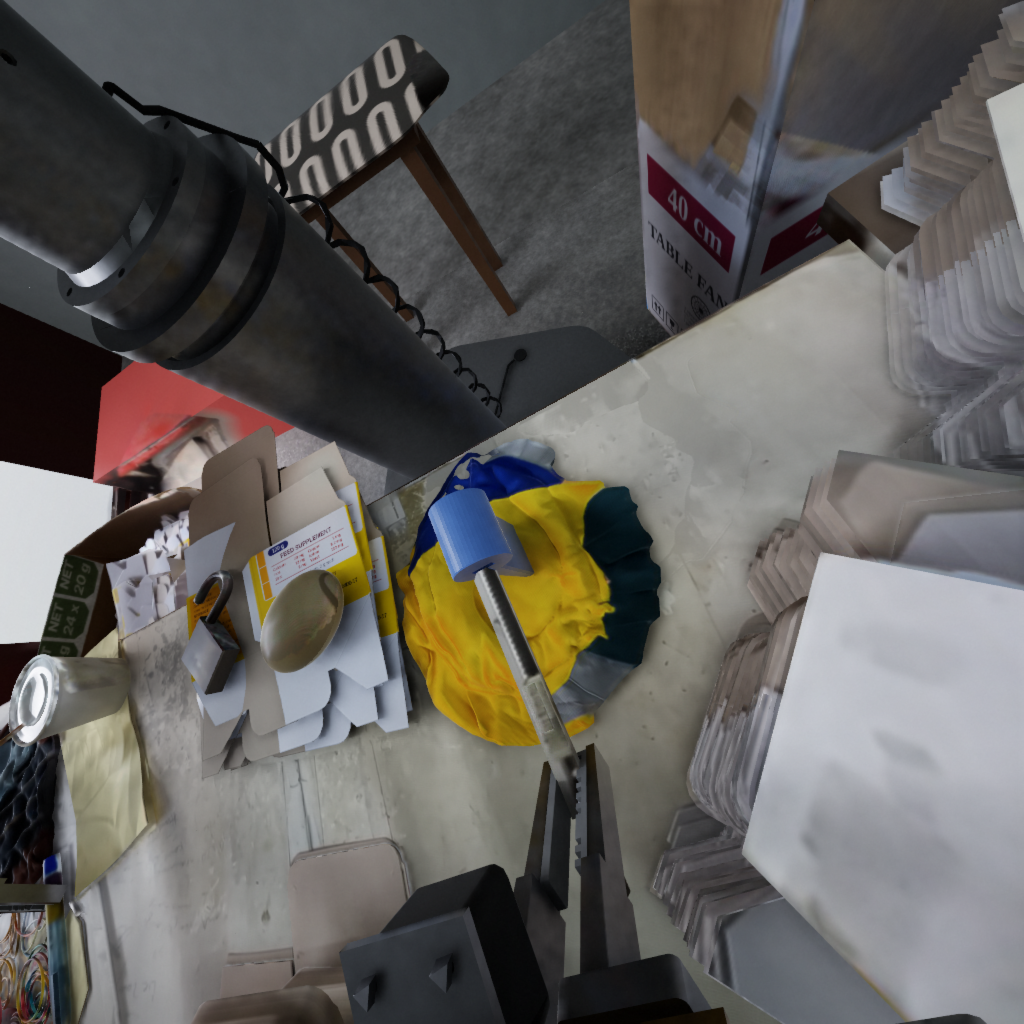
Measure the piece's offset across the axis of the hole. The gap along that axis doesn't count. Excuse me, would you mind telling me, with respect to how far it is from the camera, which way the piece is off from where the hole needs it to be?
Too near the camera
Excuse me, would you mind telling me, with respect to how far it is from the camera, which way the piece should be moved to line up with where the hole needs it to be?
Farther from the camera
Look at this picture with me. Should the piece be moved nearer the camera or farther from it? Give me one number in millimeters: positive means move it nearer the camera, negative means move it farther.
-7.5 mm
